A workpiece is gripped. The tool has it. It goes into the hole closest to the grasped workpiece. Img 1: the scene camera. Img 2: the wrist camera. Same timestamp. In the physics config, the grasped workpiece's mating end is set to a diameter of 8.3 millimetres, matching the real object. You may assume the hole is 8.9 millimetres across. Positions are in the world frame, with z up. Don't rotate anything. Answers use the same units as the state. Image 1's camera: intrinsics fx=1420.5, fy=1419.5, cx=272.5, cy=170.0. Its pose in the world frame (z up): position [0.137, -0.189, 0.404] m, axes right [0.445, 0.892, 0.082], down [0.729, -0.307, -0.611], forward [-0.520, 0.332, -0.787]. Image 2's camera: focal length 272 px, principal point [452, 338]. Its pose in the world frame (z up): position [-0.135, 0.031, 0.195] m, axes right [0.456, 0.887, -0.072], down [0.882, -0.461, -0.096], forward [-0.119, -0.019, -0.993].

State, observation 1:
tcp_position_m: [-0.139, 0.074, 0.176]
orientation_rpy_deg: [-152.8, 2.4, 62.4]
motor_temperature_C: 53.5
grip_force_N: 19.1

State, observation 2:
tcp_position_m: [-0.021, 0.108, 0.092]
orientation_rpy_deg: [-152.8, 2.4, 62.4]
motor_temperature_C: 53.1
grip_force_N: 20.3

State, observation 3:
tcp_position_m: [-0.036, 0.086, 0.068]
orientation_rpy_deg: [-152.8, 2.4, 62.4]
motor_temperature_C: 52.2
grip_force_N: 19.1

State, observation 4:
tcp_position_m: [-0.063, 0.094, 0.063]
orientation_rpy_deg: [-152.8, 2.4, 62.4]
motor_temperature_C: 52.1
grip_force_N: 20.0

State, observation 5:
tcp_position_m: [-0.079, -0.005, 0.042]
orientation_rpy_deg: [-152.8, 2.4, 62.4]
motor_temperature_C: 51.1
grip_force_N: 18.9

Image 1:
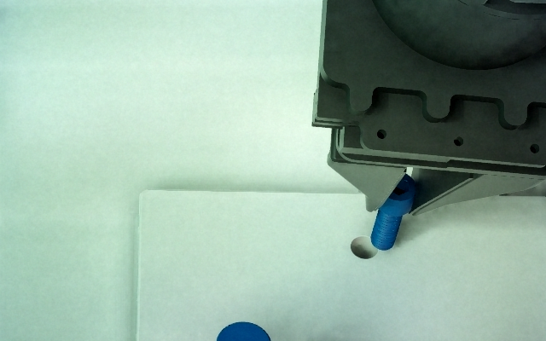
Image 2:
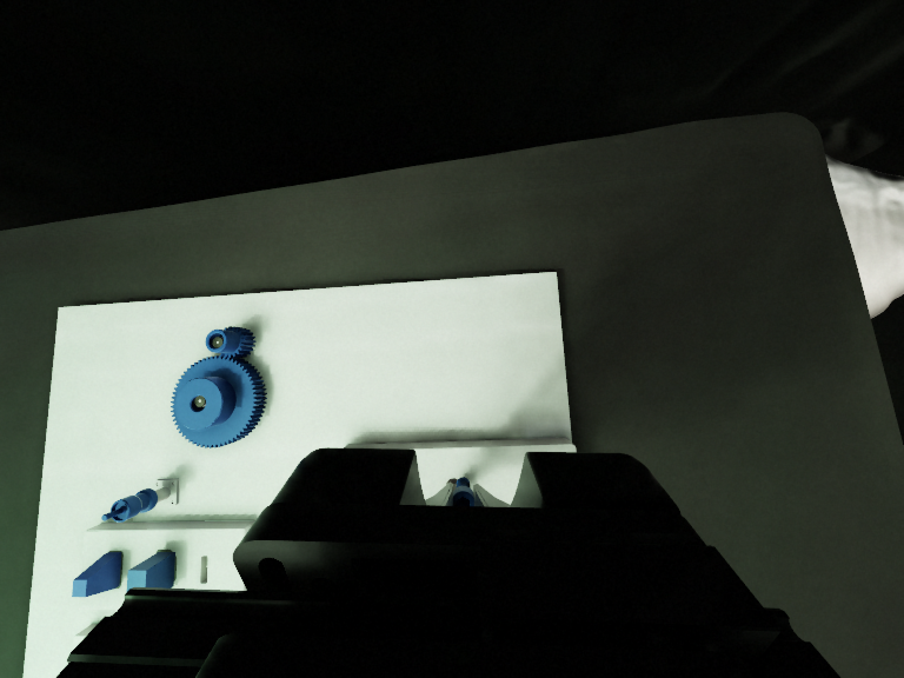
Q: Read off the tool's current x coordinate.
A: -0.079
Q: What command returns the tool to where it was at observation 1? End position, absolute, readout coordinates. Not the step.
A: [-0.139, 0.074, 0.176]
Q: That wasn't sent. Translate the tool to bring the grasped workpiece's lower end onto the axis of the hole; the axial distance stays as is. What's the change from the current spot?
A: [-0.001, -0.006, 0.000]
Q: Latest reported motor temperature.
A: 51.1 C
